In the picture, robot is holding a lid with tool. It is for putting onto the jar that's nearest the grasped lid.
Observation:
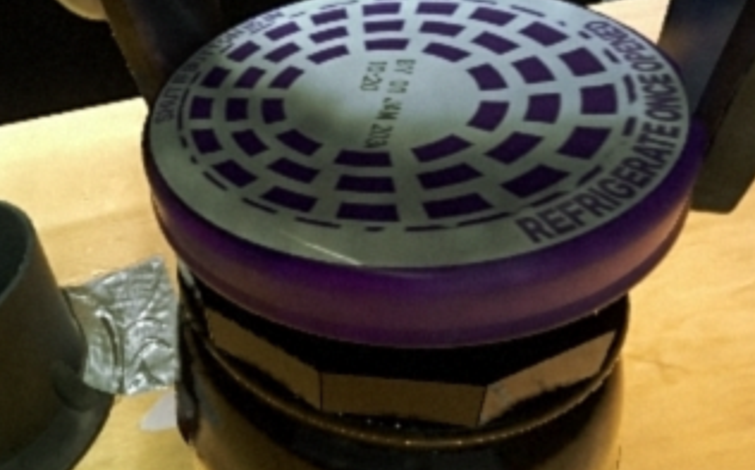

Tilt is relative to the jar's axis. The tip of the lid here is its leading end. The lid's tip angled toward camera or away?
away
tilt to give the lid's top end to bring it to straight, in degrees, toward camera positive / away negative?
-5.1°
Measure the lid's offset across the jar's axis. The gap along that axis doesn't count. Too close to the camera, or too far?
Too far.
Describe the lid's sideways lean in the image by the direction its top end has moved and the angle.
Left, 2.1°
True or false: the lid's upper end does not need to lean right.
false
